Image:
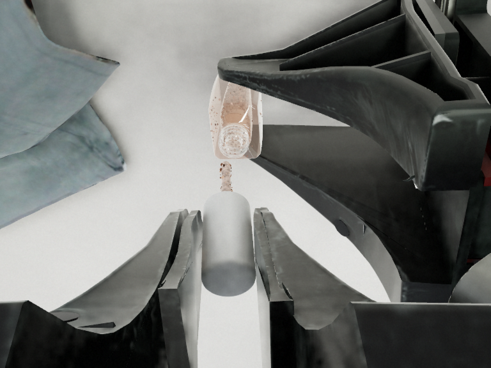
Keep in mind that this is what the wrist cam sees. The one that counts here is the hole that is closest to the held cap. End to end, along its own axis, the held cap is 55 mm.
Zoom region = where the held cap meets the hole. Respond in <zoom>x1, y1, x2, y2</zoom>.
<zoom>160, 110, 290, 240</zoom>
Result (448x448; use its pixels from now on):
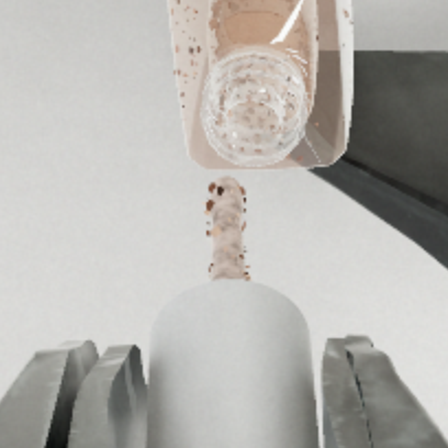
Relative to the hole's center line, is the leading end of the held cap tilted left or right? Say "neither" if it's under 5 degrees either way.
Left
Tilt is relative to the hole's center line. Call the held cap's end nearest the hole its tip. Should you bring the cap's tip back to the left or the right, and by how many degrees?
The right, 7°
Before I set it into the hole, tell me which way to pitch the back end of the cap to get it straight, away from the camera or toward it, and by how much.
Toward the camera by 2°
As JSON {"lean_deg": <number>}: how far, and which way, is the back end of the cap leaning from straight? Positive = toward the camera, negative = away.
{"lean_deg": -2}
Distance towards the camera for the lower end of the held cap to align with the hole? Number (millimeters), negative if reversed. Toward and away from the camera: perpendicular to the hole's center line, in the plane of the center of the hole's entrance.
-0.3
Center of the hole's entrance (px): (251, 127)
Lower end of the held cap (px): (225, 188)
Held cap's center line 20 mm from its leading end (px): (228, 310)
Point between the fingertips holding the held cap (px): (223, 253)
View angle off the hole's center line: 30 degrees
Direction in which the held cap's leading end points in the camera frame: [-0.05, -0.60, 0.80]
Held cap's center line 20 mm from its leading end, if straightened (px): (203, 301)
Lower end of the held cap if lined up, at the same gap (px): (239, 193)
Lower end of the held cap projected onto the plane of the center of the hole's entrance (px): (237, 122)
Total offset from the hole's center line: 1.6 mm
